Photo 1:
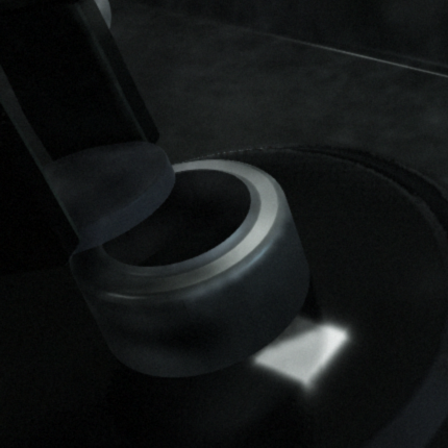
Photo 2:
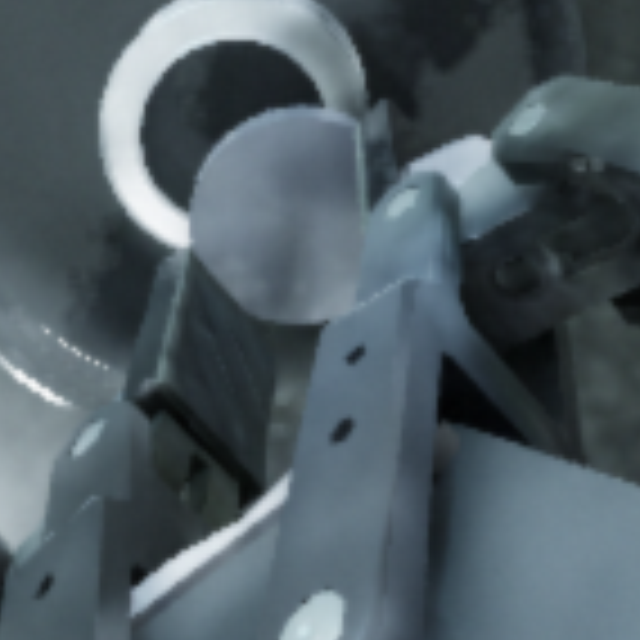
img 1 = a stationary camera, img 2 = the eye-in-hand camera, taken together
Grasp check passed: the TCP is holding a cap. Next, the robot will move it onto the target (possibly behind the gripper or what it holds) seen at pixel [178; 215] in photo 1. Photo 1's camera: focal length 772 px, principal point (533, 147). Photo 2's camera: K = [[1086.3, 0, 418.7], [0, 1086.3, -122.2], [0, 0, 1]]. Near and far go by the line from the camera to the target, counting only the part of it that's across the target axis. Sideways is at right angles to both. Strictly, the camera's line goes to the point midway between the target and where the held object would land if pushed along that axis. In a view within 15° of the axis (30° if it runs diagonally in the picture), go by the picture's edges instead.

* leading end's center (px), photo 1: (91, 207)
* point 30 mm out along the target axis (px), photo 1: (132, 100)
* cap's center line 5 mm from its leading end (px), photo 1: (80, 187)
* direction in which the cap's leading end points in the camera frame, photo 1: [0.15, 0.83, 0.53]
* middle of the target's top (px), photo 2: (234, 130)
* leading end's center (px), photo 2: (301, 207)
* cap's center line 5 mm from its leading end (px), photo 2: (301, 221)
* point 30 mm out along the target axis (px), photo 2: (219, 176)
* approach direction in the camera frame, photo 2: [-0.10, 0.02, 0.99]
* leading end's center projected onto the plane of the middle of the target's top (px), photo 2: (301, 199)
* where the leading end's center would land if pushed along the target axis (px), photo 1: (100, 224)

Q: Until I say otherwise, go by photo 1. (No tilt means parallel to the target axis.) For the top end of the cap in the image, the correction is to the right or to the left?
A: right

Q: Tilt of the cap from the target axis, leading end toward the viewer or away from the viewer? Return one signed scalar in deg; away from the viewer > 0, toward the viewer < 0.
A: -9

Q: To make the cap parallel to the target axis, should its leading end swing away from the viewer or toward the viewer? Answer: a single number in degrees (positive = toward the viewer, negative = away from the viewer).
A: -9

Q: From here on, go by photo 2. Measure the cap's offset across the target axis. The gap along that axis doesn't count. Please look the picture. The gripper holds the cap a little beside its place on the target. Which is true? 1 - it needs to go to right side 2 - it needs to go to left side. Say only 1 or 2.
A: 2

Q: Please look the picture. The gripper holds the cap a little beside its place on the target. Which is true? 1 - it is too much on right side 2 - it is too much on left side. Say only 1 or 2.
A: 1

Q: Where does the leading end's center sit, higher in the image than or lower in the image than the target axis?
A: lower
